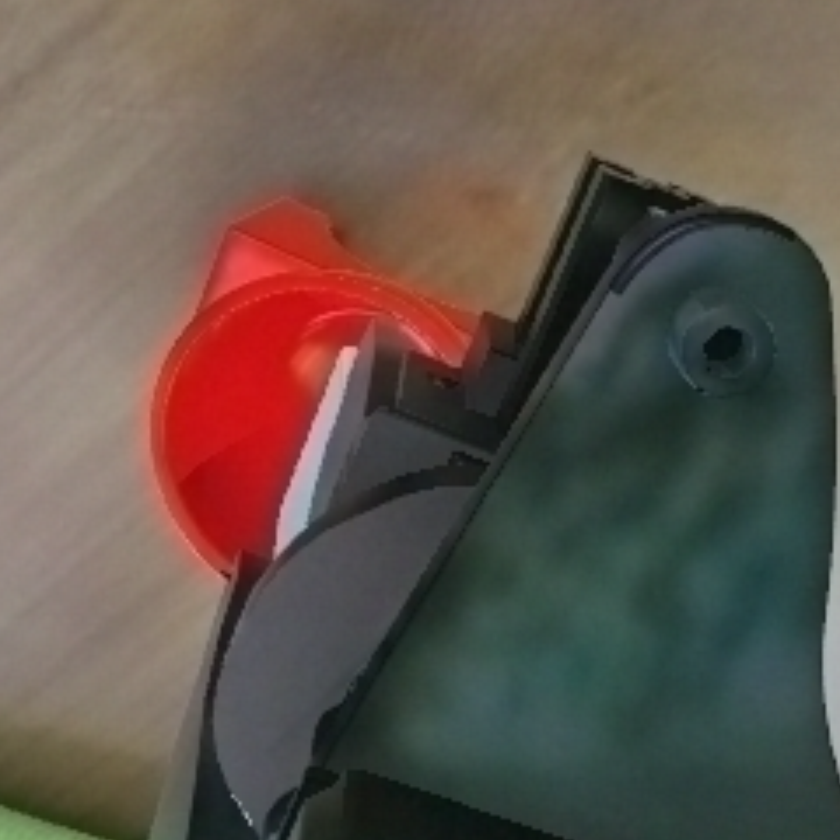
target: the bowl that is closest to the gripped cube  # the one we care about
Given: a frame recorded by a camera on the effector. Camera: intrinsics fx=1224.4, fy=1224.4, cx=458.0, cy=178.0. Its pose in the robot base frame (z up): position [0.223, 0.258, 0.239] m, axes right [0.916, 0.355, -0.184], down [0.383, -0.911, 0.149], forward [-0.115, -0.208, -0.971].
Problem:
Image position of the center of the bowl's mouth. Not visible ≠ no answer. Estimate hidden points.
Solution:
(318, 450)

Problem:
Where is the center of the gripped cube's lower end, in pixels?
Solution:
(404, 458)

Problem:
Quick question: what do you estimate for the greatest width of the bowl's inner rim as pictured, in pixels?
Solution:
327 px

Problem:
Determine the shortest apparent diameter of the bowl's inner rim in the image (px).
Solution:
297 px

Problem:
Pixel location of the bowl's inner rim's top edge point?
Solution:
(315, 290)

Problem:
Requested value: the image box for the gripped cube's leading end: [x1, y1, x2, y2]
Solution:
[278, 341, 529, 569]

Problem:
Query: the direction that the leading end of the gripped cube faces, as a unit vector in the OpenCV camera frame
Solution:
[-0.09, -0.19, 0.98]

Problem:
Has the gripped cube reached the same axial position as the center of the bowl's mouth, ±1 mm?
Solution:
no

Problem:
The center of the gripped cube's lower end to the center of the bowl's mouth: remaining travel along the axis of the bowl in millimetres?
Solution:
8.3 mm

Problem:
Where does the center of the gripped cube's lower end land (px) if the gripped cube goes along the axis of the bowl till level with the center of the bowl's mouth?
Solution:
(418, 434)

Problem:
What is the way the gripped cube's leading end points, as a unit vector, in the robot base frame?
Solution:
[-0.27, -0.06, -0.96]

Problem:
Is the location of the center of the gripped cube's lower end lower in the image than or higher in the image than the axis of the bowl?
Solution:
higher

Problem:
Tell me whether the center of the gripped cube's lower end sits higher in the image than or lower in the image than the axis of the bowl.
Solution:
higher

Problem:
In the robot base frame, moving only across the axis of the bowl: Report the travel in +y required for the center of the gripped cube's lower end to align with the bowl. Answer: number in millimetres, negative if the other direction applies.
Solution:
-7.7

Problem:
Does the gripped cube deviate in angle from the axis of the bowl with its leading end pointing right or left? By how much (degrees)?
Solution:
left, 16 deg

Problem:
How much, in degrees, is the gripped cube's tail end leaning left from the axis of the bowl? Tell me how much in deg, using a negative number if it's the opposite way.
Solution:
-16

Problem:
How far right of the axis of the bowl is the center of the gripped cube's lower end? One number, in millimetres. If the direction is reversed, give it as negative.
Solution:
13.3

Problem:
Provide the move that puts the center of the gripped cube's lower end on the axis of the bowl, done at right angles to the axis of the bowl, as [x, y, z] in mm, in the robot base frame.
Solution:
[-11.3, -7.7, 0.0]

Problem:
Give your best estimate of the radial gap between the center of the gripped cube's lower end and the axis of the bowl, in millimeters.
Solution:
13.7 mm
